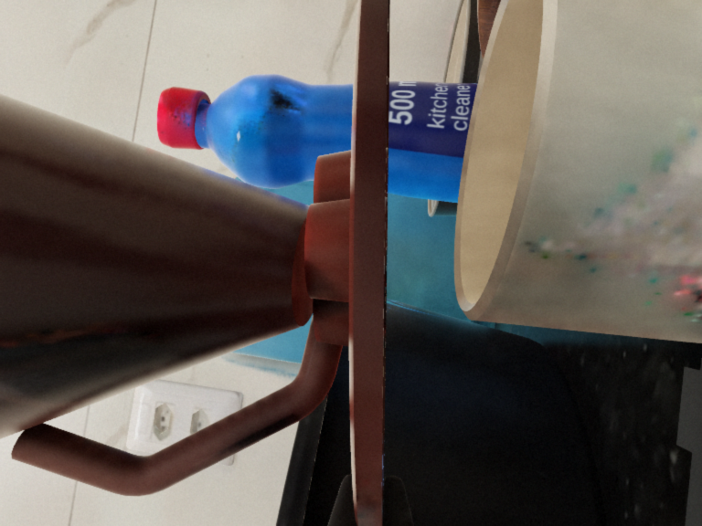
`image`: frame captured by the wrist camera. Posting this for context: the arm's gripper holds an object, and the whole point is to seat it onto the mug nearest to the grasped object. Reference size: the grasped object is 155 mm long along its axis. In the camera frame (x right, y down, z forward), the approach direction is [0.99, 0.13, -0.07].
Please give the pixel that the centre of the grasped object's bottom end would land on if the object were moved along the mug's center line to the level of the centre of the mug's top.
[467, 259]

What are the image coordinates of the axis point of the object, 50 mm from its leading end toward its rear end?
[198, 246]

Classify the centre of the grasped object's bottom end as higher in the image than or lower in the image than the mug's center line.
lower

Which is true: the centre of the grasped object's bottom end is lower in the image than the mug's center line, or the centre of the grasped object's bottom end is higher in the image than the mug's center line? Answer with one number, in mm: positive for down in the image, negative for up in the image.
28.7

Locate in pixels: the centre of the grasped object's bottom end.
[386, 249]

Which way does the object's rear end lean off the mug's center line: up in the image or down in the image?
down

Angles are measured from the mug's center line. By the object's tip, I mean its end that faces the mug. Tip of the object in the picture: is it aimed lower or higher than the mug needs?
higher

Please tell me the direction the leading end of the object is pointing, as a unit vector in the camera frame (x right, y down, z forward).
[1.00, 0.01, -0.07]

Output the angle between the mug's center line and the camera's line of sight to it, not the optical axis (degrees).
81°

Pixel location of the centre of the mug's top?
[487, 145]

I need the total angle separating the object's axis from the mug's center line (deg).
7°
